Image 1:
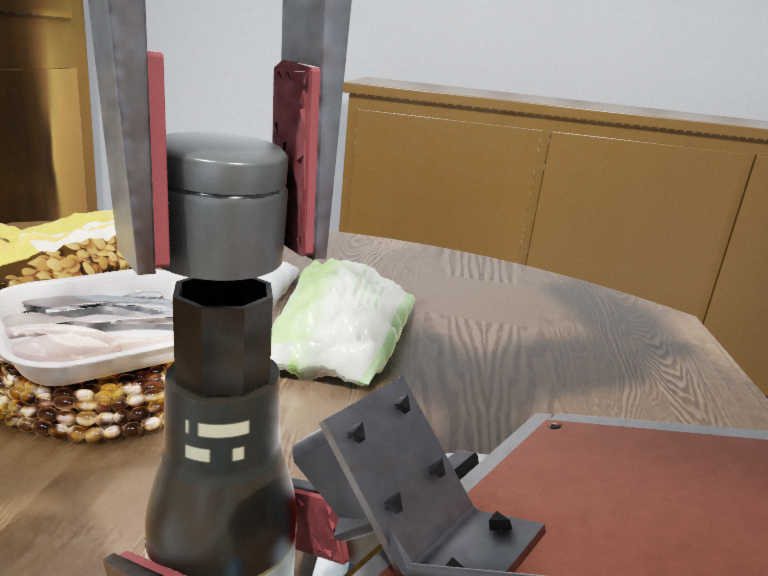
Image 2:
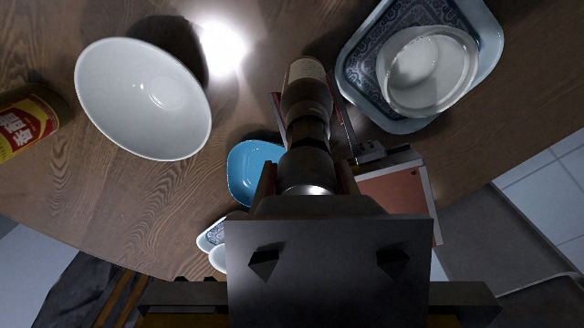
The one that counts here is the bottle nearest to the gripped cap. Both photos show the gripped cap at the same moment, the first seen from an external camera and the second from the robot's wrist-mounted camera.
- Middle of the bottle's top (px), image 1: [223, 289]
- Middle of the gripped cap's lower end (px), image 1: [218, 255]
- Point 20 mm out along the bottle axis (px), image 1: [224, 212]
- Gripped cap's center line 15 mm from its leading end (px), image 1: [220, 195]
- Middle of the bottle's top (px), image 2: [308, 155]
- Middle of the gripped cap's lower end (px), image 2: [305, 169]
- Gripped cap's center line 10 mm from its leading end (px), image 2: [305, 181]
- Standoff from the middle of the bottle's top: 10.0 mm
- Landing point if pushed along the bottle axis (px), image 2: [305, 158]
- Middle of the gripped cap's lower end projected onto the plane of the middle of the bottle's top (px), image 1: [218, 292]

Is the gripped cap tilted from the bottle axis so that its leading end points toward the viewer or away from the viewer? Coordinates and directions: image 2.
Toward

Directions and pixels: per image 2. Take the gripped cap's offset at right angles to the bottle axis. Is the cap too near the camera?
No

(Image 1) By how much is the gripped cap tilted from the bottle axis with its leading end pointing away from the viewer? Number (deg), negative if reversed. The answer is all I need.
2.2
